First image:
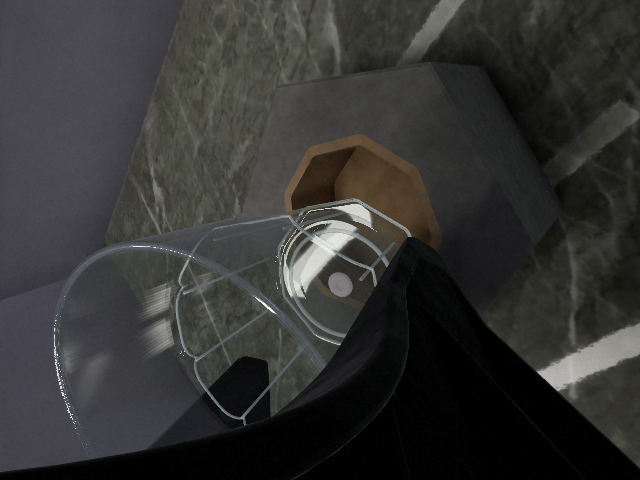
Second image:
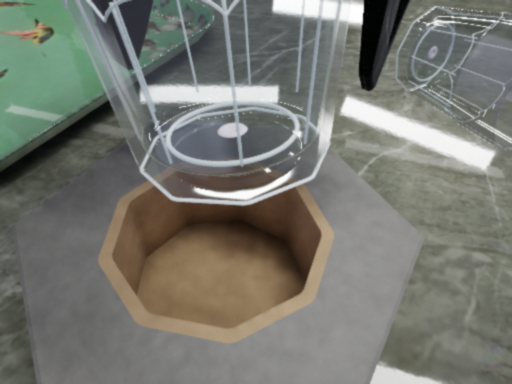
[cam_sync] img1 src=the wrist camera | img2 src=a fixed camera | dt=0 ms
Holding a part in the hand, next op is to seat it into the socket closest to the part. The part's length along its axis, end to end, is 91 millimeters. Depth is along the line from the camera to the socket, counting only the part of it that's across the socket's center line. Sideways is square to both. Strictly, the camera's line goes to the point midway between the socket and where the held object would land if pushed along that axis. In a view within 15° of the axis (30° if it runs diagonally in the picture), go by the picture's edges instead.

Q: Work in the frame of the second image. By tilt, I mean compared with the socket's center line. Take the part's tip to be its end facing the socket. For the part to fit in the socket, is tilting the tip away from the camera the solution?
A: Yes
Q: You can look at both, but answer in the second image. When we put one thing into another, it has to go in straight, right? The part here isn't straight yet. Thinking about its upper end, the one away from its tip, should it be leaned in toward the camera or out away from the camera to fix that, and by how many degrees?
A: In toward the camera, 10 degrees.
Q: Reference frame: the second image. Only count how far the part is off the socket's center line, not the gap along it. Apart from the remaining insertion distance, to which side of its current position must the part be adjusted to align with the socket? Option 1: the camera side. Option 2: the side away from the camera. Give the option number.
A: 1
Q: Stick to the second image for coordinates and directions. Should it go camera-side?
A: Yes.
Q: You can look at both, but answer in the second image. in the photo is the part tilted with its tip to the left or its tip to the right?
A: right
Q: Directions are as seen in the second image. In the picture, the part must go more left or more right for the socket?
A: More left
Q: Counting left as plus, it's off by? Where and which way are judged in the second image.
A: -6.9 mm
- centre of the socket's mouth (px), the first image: (352, 228)
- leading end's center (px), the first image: (348, 277)
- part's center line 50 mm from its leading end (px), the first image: (283, 338)
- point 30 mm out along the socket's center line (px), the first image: (310, 247)
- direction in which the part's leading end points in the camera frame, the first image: [0.43, -0.28, 0.86]
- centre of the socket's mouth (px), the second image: (218, 230)
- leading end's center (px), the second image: (235, 150)
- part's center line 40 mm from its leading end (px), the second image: (219, 27)
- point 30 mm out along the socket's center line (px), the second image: (214, 167)
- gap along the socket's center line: 22.9 mm
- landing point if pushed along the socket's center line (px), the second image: (236, 197)
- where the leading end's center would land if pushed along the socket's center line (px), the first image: (377, 259)
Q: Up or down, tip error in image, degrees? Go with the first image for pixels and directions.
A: Up 5°
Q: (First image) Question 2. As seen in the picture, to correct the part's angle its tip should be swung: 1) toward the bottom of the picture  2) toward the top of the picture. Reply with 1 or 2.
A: 1
